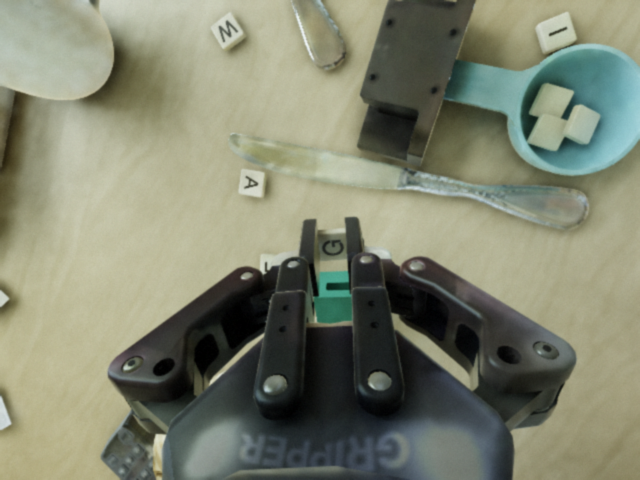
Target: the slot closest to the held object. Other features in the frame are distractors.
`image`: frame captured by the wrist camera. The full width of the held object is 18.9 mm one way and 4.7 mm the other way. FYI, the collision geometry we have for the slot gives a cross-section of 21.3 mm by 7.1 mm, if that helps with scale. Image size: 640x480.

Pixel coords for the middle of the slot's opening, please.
[343, 286]
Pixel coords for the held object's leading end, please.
[334, 258]
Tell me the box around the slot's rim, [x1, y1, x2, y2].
[325, 281, 360, 290]
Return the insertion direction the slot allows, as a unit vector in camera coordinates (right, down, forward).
[0.11, 0.83, 0.54]
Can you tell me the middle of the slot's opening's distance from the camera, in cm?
20.4 cm
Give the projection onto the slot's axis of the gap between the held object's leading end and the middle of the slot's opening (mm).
26.3
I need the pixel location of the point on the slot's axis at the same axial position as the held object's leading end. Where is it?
[339, 251]
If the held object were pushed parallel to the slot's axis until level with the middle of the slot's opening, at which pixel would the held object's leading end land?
[338, 293]
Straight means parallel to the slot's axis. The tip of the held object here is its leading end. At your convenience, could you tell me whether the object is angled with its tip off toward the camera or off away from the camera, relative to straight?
Away
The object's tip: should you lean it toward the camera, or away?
toward
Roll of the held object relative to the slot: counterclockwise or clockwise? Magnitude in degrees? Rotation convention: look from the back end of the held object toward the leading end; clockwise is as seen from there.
4° counterclockwise
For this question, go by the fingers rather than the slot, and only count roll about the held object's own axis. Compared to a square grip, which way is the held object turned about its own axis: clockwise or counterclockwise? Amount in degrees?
0°
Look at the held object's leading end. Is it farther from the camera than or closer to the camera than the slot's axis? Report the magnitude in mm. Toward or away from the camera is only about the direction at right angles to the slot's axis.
6.2 mm closer
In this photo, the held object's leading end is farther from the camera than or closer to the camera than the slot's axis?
Closer
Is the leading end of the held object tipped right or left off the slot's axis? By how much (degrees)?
0°
